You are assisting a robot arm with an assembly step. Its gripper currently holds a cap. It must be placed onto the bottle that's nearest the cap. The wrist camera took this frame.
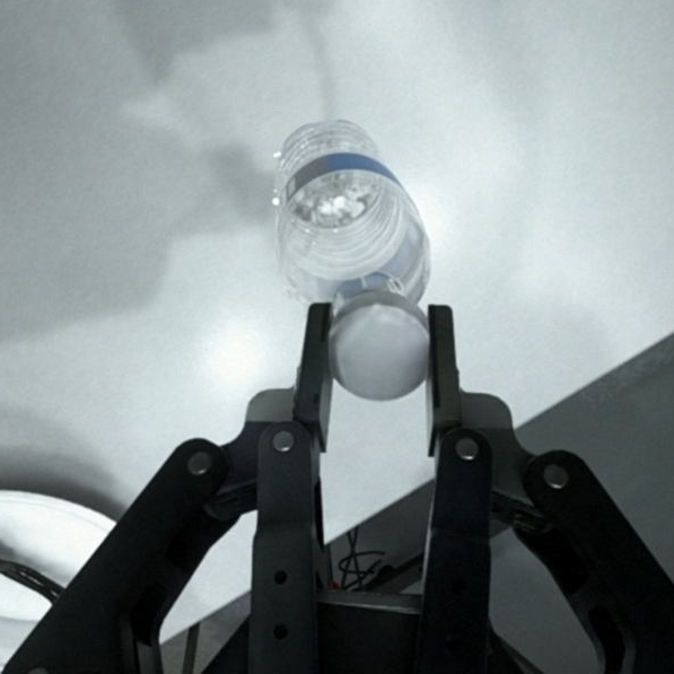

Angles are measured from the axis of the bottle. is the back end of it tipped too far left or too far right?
left
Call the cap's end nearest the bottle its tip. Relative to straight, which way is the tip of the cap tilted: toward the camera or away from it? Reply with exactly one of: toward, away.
away
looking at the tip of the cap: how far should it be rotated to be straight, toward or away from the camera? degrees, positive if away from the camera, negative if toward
-9°
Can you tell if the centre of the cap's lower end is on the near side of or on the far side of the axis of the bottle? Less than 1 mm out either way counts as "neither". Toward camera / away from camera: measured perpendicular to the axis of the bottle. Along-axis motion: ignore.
Near side
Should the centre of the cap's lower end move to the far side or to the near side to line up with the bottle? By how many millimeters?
2.5 mm to the far side
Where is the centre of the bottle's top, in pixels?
(372, 318)
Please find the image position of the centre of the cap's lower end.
(380, 337)
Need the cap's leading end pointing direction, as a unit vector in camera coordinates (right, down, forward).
[0.09, -0.37, 0.92]
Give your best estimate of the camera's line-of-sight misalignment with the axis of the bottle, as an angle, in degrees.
30
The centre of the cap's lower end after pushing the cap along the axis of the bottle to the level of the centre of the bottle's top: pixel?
(372, 311)
